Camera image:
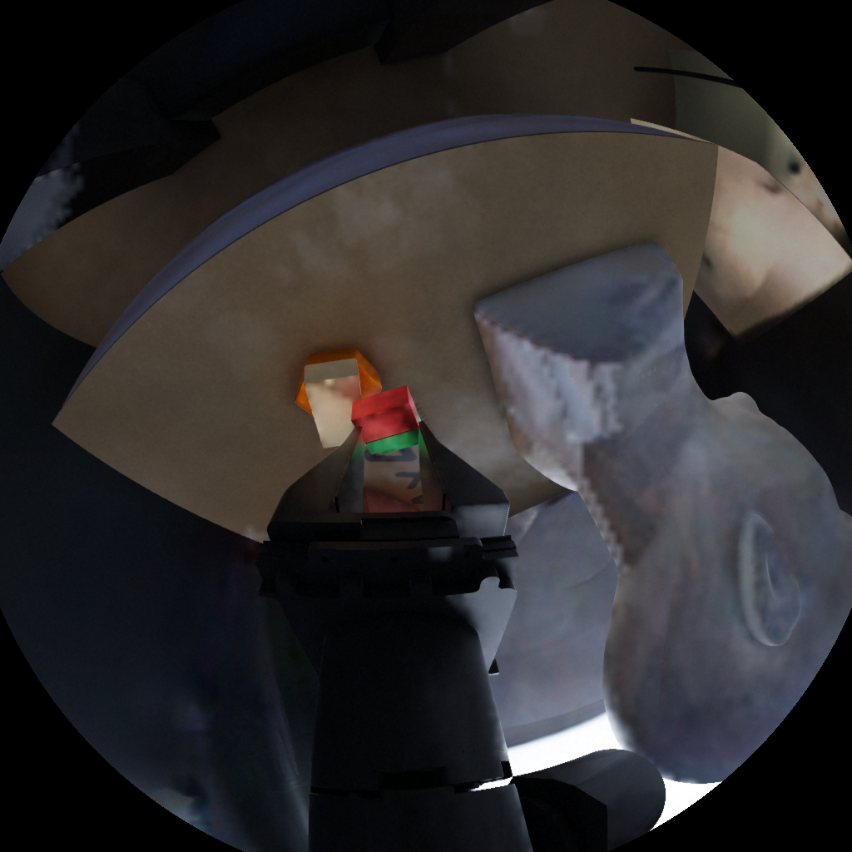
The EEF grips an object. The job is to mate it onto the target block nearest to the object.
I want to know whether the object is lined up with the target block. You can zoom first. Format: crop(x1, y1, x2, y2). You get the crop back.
crop(220, 300, 520, 600)
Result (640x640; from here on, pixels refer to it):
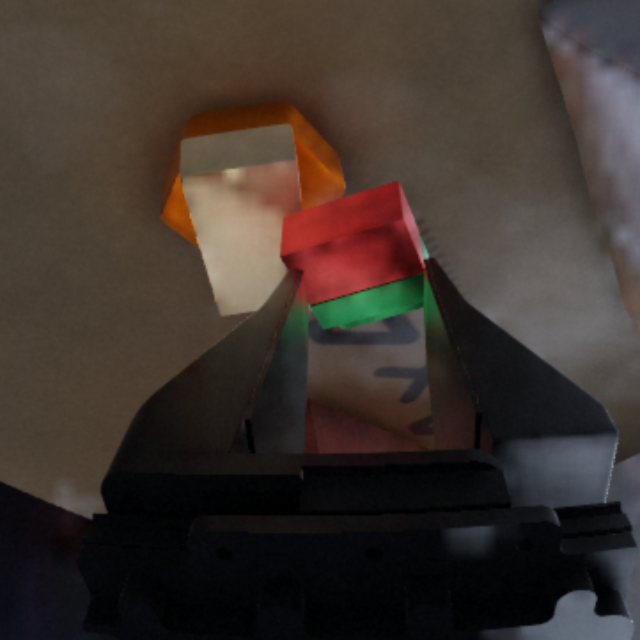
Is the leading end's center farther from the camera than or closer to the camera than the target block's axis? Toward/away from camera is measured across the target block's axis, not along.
Closer
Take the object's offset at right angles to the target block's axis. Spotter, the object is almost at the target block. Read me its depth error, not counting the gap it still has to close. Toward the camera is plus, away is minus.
+2 mm
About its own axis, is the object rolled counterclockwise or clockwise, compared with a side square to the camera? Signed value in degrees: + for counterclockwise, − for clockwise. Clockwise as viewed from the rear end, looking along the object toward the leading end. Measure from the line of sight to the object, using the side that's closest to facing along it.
18
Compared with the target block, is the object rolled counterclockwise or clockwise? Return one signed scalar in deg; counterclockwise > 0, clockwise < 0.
18
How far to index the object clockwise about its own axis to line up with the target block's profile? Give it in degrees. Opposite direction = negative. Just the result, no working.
18
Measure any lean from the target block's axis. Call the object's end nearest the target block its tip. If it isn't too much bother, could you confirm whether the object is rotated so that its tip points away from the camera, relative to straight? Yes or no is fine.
Yes
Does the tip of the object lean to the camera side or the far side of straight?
It leans to the far side, by 10°.
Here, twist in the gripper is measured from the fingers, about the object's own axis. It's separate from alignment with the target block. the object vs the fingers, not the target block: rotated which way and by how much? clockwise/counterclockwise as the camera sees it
counterclockwise, 18°
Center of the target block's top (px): (253, 247)
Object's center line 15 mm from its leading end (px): (360, 275)
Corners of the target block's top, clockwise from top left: (178, 177), (297, 159), (314, 303), (220, 318)
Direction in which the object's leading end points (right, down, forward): [-0.12, -0.67, 0.74]
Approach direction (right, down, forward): [-0.25, -0.76, 0.60]
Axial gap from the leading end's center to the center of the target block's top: 5 mm
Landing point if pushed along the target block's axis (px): (355, 224)
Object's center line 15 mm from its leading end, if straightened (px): (368, 281)
